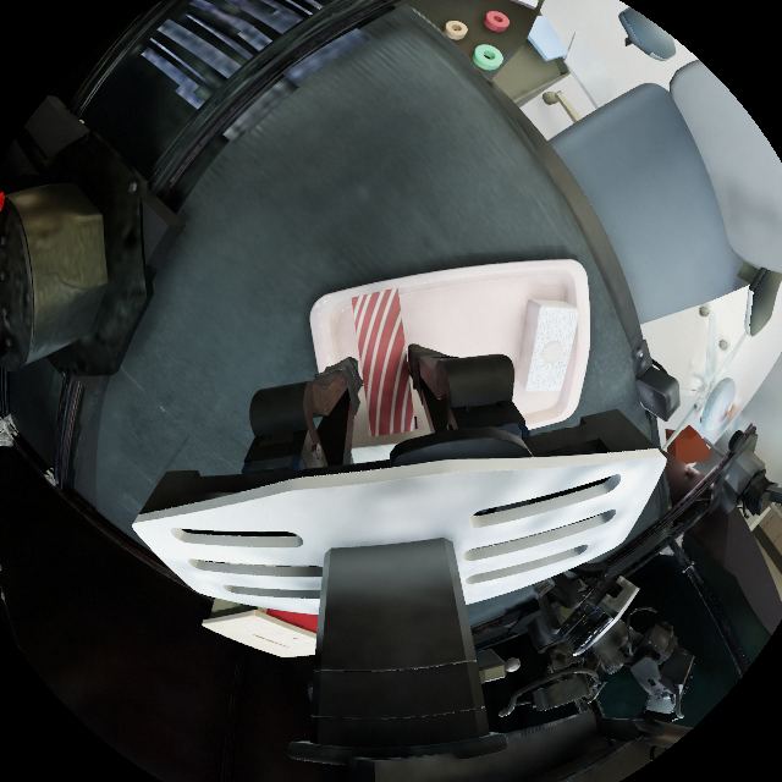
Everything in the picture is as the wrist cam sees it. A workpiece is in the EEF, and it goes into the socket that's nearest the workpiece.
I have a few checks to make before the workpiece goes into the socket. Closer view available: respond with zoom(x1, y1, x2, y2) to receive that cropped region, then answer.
zoom(270, 290, 530, 550)
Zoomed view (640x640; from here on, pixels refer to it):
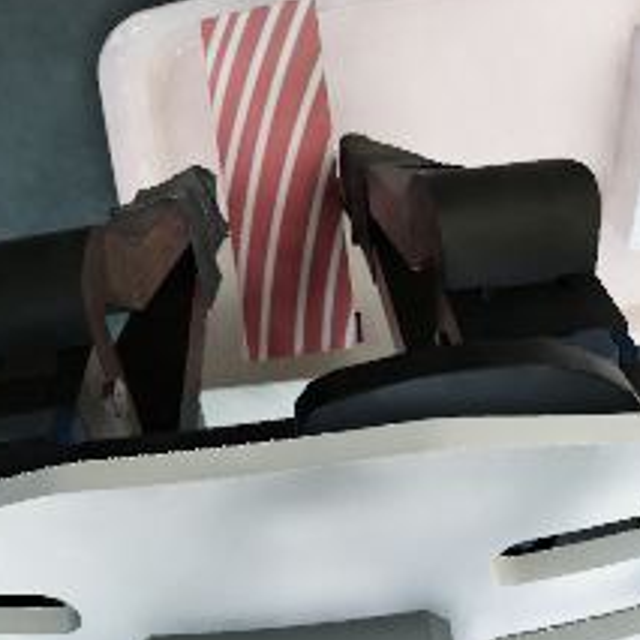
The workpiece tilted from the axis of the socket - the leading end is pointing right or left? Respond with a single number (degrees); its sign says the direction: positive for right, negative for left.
+1
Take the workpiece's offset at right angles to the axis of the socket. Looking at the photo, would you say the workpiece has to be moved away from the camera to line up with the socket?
Yes
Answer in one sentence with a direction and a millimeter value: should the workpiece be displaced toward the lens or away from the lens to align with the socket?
It should be displaced 14 mm away from the lens.
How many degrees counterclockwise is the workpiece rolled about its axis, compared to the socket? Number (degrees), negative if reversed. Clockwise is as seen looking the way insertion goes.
+1
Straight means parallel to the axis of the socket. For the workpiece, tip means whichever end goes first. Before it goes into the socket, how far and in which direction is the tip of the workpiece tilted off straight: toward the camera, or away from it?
17° toward the camera
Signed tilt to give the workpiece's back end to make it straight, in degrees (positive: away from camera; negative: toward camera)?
-17°
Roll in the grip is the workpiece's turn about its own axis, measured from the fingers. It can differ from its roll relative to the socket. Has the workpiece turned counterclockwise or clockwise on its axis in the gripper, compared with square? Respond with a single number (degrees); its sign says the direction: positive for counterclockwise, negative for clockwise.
+1
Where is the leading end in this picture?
(303, 347)
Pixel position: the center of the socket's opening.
(309, 333)
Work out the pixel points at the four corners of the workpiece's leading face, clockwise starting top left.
(251, 346), (354, 331), (359, 347), (250, 362)
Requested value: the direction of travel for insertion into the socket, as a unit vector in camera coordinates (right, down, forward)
[0.11, 0.87, 0.48]
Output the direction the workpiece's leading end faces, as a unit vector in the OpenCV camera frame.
[0.14, 0.97, 0.20]
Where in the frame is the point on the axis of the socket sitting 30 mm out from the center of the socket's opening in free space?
(295, 225)
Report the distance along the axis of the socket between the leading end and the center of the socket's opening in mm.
6 mm
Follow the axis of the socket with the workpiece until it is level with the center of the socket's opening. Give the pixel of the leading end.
(306, 368)
